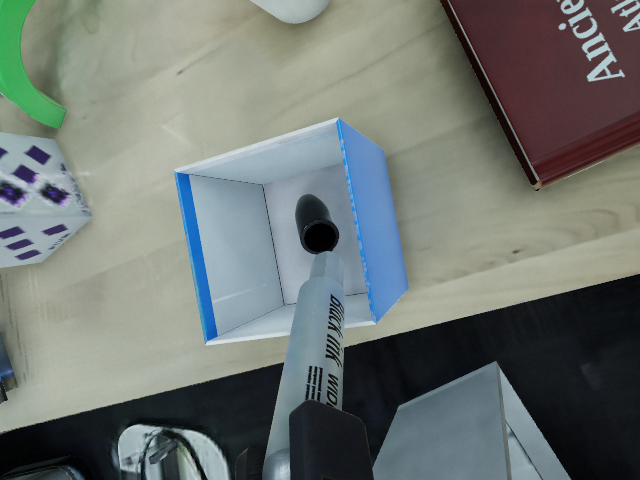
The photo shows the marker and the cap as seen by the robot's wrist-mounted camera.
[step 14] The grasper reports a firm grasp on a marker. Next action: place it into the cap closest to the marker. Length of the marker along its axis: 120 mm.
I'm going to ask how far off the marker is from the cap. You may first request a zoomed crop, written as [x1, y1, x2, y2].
[250, 220, 390, 360]
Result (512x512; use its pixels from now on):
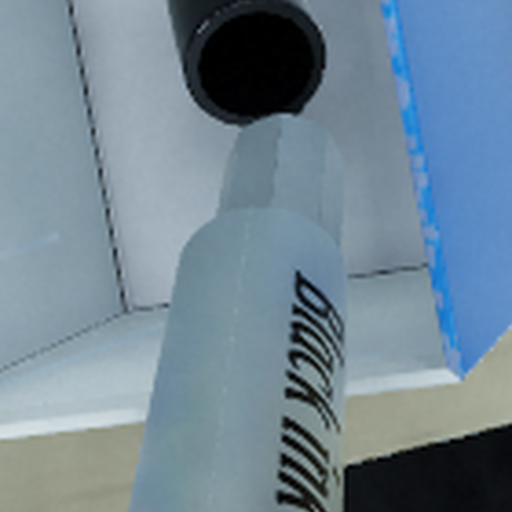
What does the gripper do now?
Swing the marker's rear end 13° right and 4° to the far side, pivoting on its leading end. Shift the marker 2 mm to the near side. Then push it straight in.
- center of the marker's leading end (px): (285, 164)
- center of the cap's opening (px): (256, 65)
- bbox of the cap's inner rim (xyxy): [198, 12, 313, 116]
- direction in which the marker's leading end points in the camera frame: [0.07, -0.46, 0.89]
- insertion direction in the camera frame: [-0.16, -0.46, 0.88]
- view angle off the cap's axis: 29°
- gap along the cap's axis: 27 mm
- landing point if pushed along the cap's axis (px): (254, 75)
